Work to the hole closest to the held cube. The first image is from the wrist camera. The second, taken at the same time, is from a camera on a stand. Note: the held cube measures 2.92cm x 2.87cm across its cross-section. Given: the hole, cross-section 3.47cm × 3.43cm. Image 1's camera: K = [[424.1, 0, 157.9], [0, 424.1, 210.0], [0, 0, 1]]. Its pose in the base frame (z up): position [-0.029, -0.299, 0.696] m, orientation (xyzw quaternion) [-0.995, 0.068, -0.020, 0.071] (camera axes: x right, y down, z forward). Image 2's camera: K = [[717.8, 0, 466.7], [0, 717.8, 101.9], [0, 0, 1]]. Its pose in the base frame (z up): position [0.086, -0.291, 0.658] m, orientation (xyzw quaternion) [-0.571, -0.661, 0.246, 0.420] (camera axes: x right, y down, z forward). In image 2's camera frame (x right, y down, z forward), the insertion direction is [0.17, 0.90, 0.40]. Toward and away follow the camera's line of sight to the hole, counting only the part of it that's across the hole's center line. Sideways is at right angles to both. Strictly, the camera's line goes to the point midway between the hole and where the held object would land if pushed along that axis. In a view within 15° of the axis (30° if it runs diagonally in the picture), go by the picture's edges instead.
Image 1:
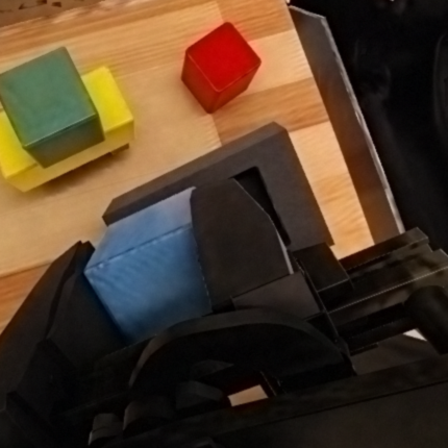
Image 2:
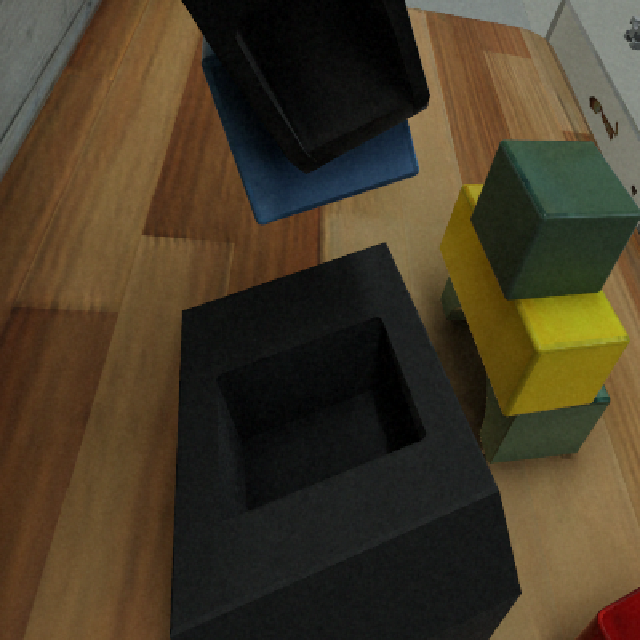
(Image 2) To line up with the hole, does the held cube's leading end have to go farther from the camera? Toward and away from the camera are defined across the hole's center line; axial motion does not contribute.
no

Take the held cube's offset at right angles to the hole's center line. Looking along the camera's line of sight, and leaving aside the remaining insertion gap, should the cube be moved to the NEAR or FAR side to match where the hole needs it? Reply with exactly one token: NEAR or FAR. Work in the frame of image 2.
NEAR

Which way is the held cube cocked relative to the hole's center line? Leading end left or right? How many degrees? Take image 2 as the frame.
0.5° right

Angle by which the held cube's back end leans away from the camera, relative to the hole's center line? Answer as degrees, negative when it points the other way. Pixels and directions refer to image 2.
1.2
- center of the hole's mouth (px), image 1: (232, 224)
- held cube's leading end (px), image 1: (172, 246)
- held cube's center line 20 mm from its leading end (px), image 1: (167, 278)
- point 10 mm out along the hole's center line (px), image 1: (234, 233)
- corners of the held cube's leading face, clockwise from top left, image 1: (107, 224), (195, 184), (236, 267), (150, 301)
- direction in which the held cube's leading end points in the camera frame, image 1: [0.09, -0.33, 0.94]
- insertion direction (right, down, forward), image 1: [0.08, -0.31, 0.95]
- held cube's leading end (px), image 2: (329, 168)
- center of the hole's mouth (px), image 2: (313, 403)
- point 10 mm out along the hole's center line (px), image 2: (298, 362)
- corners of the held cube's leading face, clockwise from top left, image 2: (249, 162), (386, 120), (422, 176), (257, 230)
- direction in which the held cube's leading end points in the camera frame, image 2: [0.18, 0.91, 0.38]
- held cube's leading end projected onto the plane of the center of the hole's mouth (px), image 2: (372, 321)
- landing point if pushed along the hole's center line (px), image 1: (176, 208)

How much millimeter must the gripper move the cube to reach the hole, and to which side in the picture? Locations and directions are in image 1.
20.6 mm to the right

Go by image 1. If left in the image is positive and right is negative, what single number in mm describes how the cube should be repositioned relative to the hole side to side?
-20.6 mm
